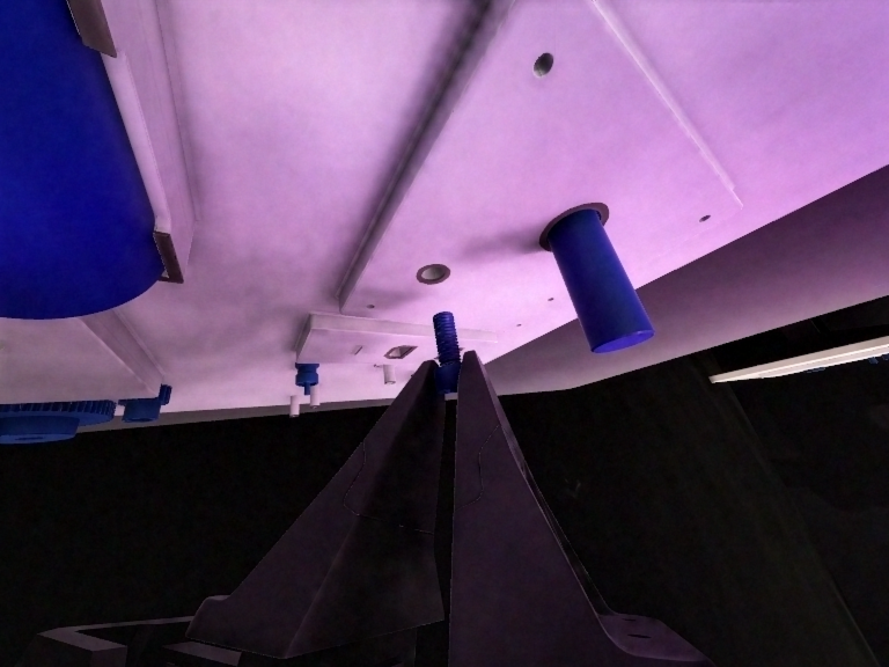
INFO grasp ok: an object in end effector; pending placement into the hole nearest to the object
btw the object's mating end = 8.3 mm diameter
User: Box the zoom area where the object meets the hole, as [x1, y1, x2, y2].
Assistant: [360, 240, 550, 430]
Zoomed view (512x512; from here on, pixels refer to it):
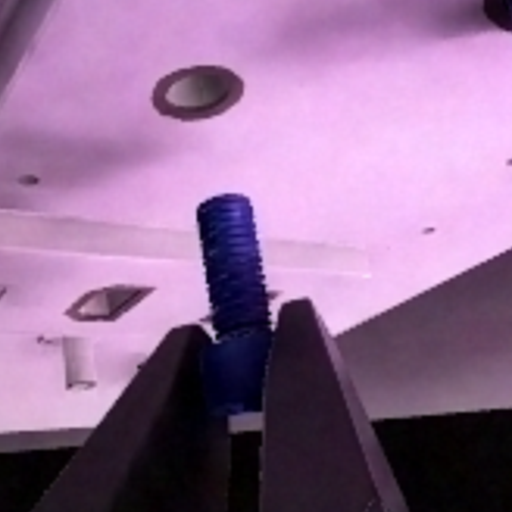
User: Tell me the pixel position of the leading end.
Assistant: [223, 206]
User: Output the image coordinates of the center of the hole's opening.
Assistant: [198, 94]
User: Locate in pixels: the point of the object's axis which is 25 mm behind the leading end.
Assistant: [253, 380]
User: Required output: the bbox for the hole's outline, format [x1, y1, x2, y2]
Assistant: [165, 74, 230, 112]
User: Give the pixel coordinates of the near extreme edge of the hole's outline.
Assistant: [194, 75]
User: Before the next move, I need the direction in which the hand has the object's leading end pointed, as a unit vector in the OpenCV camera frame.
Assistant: [-0.16, -0.93, 0.34]
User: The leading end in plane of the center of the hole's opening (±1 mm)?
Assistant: no
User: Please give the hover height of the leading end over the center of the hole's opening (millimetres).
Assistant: 12.7 mm
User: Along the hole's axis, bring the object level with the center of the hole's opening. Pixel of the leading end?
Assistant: [209, 129]
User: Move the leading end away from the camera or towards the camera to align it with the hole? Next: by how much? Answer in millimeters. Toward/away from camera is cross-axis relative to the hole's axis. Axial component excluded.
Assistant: towards, 9.4 mm
